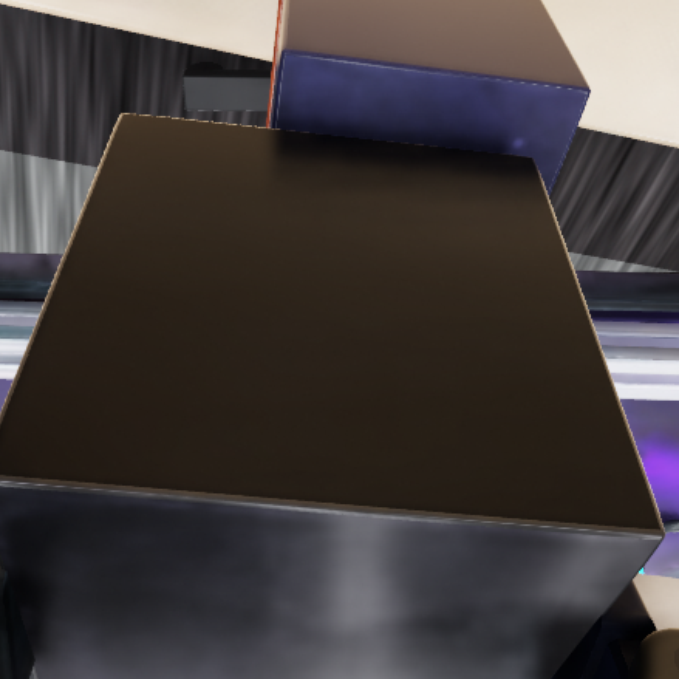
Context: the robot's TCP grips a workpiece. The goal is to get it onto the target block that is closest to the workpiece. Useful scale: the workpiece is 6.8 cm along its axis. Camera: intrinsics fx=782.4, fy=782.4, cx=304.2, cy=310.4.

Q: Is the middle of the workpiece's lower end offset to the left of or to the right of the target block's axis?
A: left
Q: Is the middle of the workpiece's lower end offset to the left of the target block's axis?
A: yes
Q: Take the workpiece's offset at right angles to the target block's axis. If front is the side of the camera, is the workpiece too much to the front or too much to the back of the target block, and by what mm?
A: Too much to the back, 15 mm.
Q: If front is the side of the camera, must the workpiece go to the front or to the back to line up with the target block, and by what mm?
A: To the front, 15 mm.
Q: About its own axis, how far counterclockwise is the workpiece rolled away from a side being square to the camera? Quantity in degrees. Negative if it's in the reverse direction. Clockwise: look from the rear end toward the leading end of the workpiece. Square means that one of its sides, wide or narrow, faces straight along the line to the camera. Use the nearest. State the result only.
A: -6
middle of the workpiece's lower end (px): (307, 289)
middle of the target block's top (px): (404, 204)
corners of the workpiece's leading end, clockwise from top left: (119, 110), (535, 155), (440, 417), (134, 391)
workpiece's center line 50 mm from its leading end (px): (302, 529)
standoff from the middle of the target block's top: 4 mm
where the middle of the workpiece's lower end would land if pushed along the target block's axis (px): (307, 276)
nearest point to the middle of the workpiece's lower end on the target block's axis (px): (405, 217)
